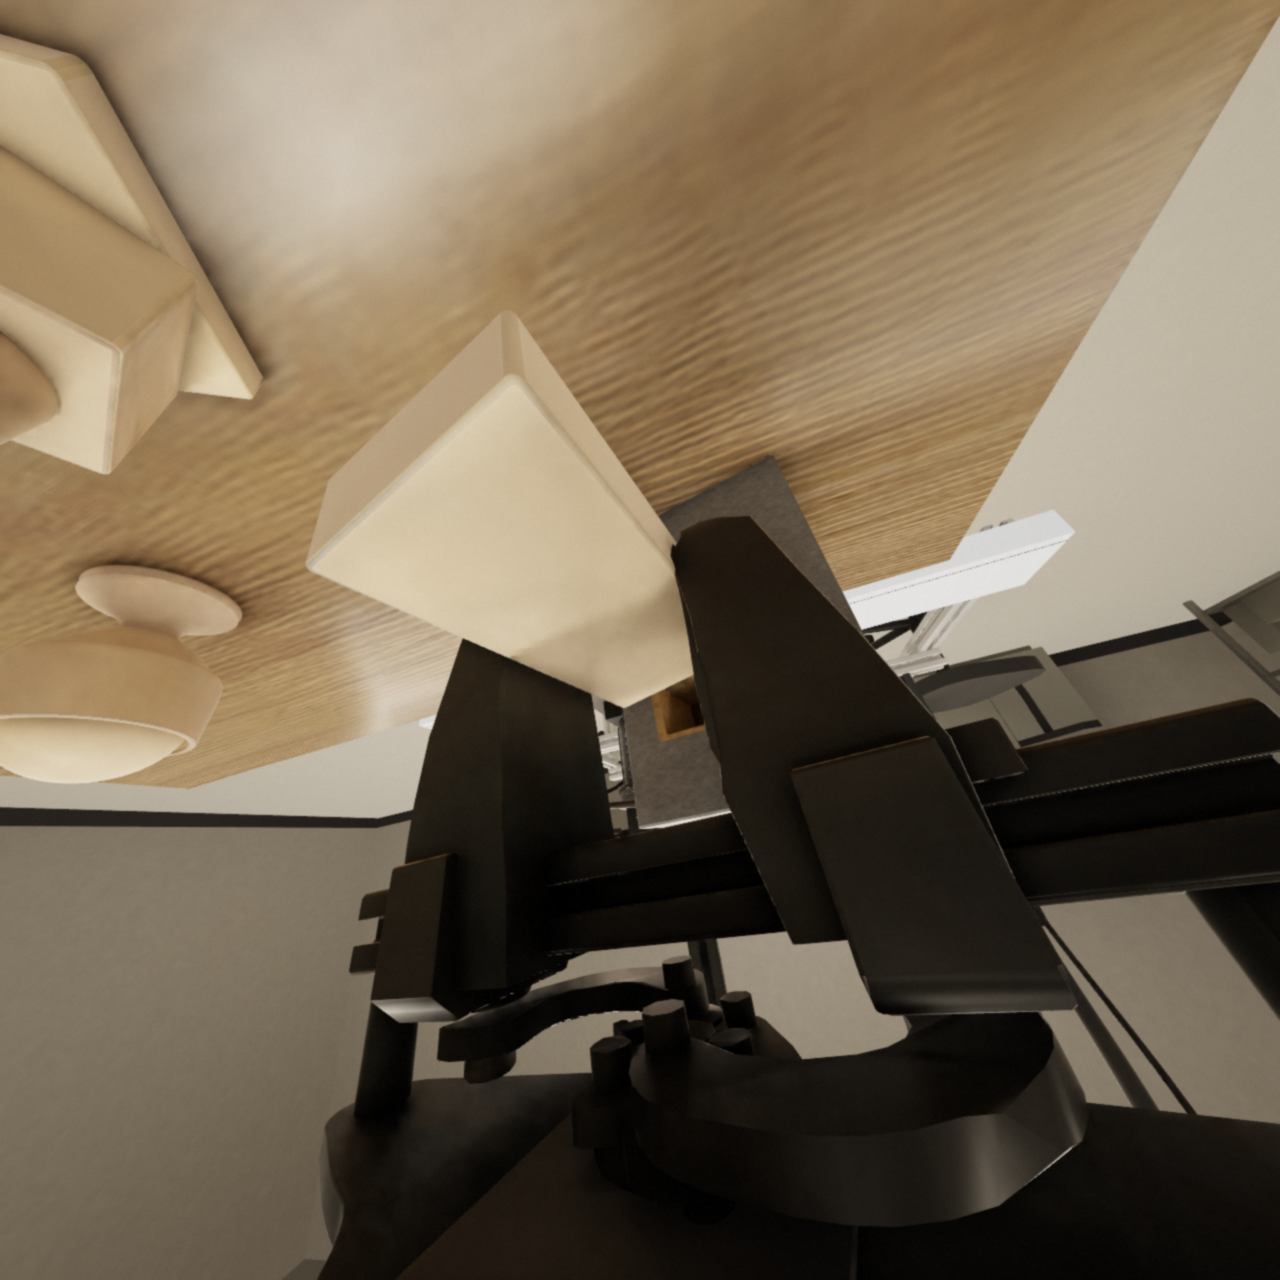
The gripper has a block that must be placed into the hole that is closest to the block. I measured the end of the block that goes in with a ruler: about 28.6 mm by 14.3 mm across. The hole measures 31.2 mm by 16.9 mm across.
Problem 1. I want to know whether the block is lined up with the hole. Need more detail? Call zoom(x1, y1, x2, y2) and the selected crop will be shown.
zoom(260, 260, 950, 950)
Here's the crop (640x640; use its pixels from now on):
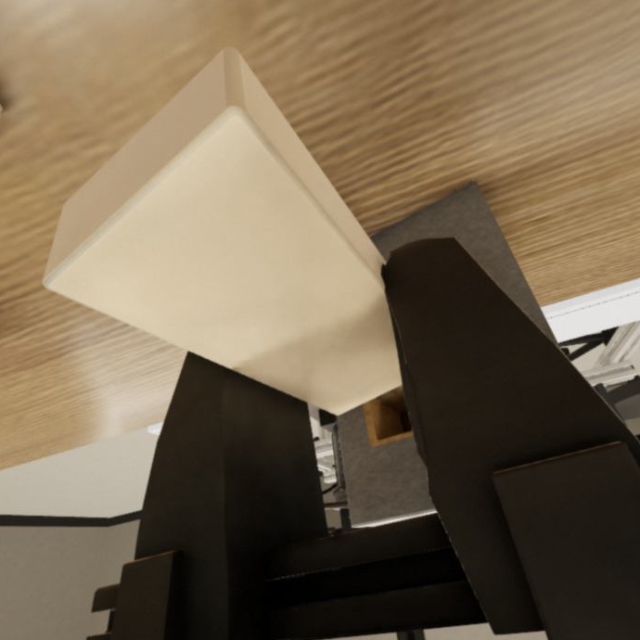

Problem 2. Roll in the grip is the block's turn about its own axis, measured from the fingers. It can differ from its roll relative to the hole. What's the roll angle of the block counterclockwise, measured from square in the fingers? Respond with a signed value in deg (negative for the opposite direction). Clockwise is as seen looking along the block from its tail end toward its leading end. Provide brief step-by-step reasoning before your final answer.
Across its leading end, its midline runs from [331, 392] to [434, 338]
Square in the fingers, that would run from [330, 386] to [437, 344]
So it's rolled about 7° counterclockwise
Answer: 7

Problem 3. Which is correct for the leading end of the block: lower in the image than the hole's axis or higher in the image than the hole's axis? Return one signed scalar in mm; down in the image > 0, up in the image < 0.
1.1

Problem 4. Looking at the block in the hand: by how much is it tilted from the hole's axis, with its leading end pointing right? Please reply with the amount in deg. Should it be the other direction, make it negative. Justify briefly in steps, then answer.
Leading end at [380, 366]
50 mm back along its center line: [214, 231]
If it were straight, that would be at [212, 233]
The difference has a component of 1.8 px right
At about 6.28 px/mm, that's 1.8 / 6.28 = 0.3 mm
Its tail end leans asin(0.3 / 50) = 0° that way
Answer: 0

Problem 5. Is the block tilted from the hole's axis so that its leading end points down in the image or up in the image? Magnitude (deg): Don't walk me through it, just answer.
0 deg

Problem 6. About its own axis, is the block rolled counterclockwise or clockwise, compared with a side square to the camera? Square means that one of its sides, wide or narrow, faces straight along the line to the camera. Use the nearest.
clockwise

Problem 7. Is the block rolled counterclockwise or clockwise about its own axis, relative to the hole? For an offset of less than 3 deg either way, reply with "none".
counterclockwise

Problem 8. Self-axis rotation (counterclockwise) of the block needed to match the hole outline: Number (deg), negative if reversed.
-8

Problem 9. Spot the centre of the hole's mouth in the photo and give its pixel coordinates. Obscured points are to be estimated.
[414, 403]

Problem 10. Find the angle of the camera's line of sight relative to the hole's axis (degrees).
25 deg

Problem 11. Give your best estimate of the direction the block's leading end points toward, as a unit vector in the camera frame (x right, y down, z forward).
[0.48, 0.37, 0.80]

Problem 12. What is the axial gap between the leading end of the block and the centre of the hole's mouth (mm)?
36.4 mm

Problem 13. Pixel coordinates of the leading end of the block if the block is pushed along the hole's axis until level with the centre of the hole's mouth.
[428, 404]

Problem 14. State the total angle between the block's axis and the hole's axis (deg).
0 deg
